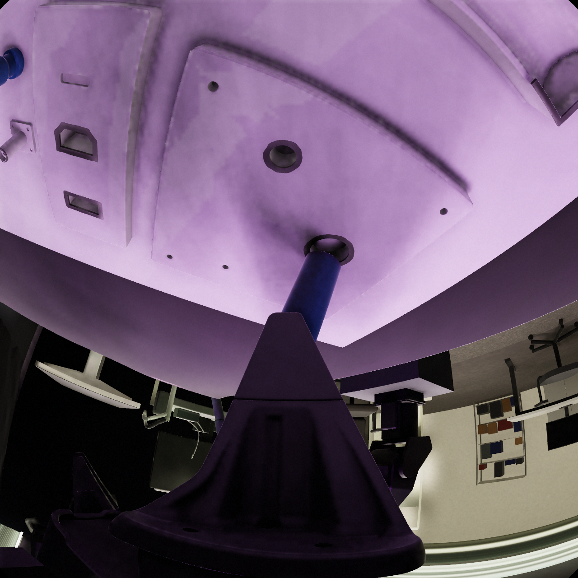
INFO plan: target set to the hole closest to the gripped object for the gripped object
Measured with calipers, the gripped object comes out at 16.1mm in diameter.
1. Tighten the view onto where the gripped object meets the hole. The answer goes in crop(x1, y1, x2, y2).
crop(280, 210, 400, 330)
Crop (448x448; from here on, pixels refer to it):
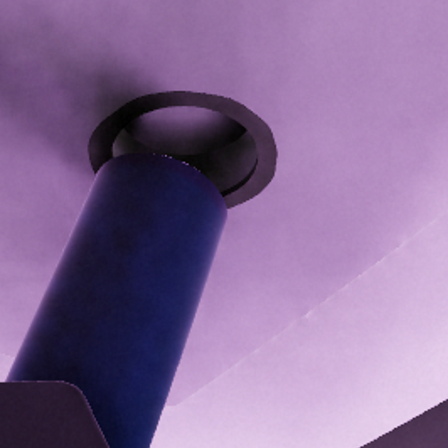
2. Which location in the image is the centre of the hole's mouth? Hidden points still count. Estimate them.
(185, 157)
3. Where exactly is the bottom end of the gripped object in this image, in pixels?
(161, 199)
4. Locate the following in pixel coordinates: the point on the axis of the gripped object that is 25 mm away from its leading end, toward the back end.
(92, 376)
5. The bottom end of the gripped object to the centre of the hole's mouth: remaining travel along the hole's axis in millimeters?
4.3 mm
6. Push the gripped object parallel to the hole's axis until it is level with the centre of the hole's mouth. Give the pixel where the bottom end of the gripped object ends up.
(162, 171)
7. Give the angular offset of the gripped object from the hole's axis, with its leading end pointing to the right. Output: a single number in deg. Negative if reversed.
15
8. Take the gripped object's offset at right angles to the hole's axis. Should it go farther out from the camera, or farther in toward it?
Farther in toward the camera, 2.5 mm.
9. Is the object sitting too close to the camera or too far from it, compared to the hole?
Too far
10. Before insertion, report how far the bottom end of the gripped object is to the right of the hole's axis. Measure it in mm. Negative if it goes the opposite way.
-2.7
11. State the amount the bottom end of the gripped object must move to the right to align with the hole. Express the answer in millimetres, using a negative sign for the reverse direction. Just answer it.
2.7
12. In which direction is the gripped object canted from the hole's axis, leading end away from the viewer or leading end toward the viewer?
away
